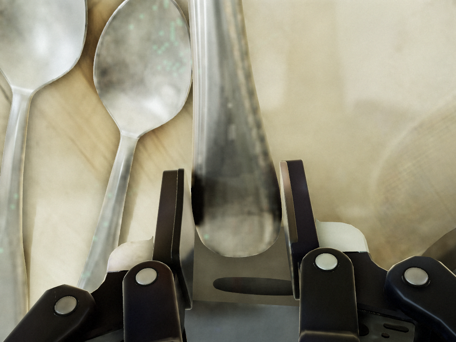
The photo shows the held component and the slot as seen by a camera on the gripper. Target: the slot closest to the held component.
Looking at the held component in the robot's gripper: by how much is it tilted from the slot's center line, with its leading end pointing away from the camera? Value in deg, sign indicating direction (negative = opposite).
6
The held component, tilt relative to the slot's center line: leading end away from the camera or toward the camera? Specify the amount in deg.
Away, 6°
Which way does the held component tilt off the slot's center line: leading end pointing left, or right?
Right
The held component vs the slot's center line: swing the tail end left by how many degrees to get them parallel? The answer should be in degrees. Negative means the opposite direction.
-8
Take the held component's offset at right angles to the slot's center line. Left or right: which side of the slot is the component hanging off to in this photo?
left
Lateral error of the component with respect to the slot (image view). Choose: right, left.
Left
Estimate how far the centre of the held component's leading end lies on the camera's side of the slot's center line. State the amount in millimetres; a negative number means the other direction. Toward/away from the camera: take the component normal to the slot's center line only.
2.5
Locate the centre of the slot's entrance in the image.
[259, 286]
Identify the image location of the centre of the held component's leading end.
[241, 255]
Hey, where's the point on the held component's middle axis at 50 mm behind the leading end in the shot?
[226, 110]
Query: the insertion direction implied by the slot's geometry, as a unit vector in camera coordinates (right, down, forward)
[-0.04, 0.93, 0.37]
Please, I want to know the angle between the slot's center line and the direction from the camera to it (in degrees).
57°
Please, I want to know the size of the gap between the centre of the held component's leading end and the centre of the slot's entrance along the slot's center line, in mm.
12.7 mm
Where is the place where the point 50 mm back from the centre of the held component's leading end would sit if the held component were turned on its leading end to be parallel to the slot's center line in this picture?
[250, 105]
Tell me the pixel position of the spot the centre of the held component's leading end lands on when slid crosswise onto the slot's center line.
[262, 253]
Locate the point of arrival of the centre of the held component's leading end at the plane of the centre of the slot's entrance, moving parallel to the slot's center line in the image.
[239, 288]
